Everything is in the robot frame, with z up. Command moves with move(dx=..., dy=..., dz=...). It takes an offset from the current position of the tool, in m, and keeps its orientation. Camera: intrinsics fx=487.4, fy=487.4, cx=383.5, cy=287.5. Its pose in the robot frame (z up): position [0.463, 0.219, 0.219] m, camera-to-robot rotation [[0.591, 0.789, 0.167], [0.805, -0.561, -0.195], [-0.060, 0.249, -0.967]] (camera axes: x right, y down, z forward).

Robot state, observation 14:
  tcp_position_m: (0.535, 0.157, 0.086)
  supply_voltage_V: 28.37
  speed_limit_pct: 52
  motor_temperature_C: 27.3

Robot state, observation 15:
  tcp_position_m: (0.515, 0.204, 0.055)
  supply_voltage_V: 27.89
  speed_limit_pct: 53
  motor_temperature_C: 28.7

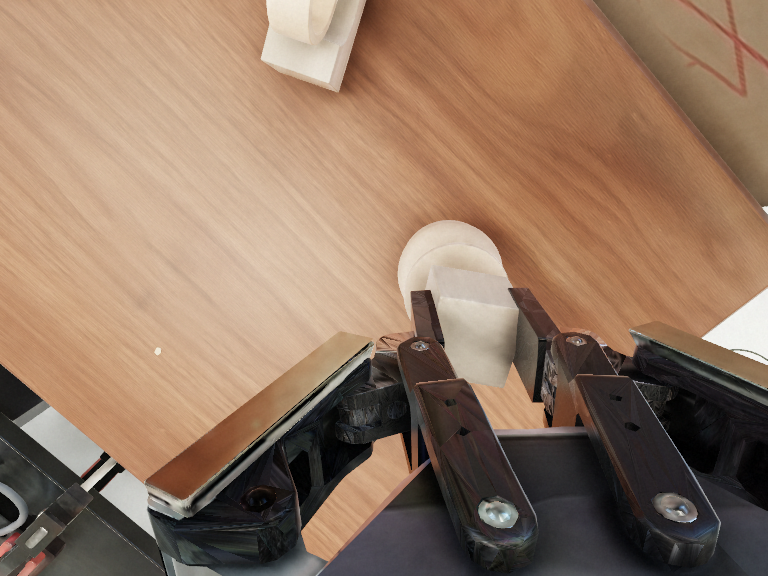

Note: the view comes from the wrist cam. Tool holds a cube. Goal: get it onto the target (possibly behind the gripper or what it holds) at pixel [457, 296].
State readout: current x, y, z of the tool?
(0.515, 0.204, 0.055)

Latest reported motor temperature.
28.7 C

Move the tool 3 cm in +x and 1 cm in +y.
move(dx=0.030, dy=0.010, dz=0.000)

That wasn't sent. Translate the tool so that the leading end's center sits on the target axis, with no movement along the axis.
move(dx=-0.002, dy=0.001, dz=0.000)
